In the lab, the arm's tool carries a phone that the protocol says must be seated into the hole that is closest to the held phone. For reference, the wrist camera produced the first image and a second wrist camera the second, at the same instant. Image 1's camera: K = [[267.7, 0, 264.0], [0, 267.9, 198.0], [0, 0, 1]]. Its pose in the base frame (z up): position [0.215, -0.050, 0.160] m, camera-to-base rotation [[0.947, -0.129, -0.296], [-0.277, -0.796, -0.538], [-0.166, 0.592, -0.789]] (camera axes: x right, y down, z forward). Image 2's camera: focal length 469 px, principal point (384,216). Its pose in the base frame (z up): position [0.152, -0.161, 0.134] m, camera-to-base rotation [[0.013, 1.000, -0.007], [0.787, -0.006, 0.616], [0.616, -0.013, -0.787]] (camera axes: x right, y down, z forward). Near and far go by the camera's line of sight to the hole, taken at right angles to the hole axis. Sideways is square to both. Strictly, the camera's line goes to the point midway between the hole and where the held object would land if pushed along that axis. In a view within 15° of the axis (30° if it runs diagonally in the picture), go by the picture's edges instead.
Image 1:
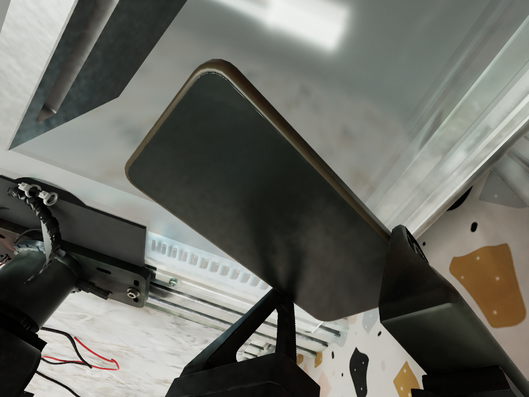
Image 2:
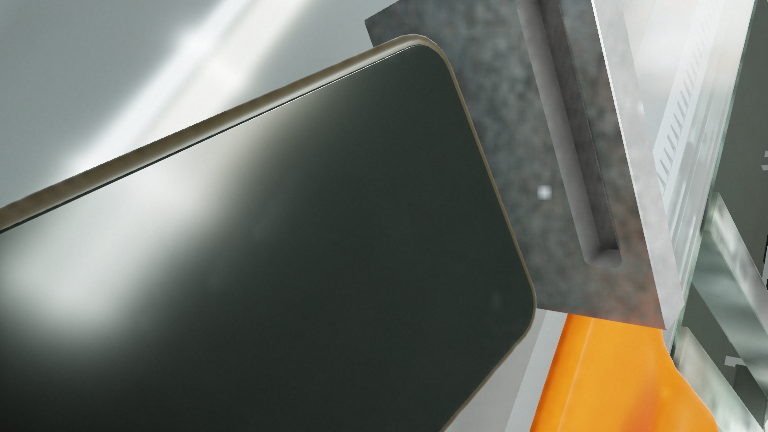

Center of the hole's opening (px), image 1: (81,51)
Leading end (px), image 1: (158,119)
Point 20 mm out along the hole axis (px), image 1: (128,96)
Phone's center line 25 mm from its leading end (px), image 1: (205,159)
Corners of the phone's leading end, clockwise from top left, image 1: (200,60), (209,55), (130,158), (119,168)
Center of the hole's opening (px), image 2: (571,141)
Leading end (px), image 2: (483,184)
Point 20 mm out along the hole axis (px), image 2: (533,169)
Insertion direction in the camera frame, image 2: [0.70, -0.44, 0.56]
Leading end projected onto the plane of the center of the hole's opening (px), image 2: (551,138)
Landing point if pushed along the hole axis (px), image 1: (89,52)
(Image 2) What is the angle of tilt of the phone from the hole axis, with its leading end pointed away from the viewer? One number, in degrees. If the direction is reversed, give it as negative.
-2.4
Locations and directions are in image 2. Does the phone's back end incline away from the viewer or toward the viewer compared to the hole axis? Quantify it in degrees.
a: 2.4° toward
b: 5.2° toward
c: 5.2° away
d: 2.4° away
d
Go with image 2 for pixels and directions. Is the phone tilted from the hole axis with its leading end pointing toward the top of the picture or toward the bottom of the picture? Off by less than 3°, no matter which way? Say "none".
none
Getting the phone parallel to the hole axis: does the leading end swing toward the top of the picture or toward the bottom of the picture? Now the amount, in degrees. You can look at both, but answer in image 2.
2.4° down
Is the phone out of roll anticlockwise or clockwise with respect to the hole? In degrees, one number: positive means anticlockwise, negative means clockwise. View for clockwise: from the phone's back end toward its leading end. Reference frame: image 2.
1.1
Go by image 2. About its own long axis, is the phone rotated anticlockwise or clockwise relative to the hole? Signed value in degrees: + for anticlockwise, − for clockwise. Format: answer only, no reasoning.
1.1
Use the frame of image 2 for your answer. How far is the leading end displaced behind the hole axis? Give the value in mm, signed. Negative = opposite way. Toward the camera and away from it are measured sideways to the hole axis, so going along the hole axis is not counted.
4.4
